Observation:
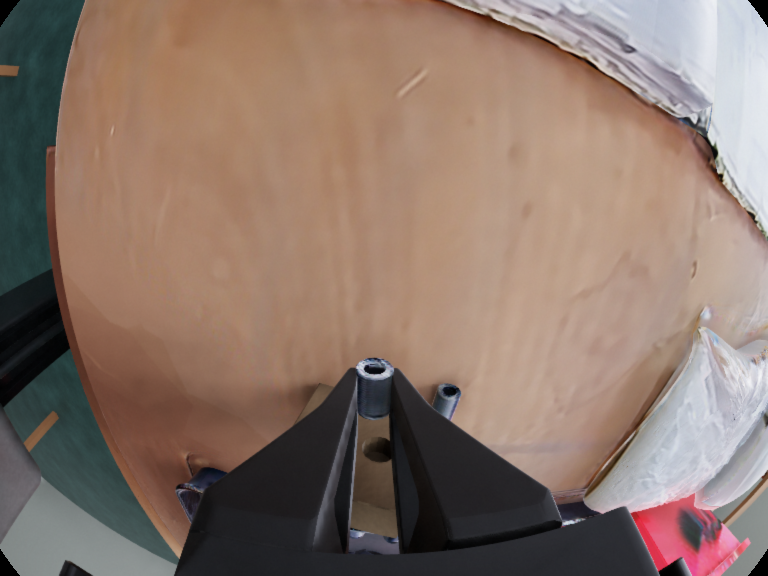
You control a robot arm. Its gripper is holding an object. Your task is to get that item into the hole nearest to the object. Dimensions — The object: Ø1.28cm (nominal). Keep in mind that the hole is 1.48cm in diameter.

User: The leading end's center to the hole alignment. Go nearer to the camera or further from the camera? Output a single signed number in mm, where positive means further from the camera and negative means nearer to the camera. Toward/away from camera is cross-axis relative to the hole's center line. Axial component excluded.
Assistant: 5.7

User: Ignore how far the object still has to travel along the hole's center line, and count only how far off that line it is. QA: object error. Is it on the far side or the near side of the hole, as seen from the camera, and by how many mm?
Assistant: Near side, 5.7 mm

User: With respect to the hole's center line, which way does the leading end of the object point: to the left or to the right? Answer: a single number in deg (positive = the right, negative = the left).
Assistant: 6

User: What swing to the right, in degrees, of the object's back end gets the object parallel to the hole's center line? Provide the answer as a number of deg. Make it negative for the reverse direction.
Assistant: 6
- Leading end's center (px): (373, 408)
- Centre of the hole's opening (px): (378, 449)
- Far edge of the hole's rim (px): (381, 437)
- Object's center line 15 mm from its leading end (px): (374, 376)
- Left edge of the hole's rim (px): (361, 445)
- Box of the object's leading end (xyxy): [356, 397, 391, 421]
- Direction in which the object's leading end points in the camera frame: [-0.03, 0.93, 0.36]

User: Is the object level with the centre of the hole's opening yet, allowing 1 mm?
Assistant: No
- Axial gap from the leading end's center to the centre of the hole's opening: 28.8 mm
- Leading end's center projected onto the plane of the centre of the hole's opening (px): (365, 456)
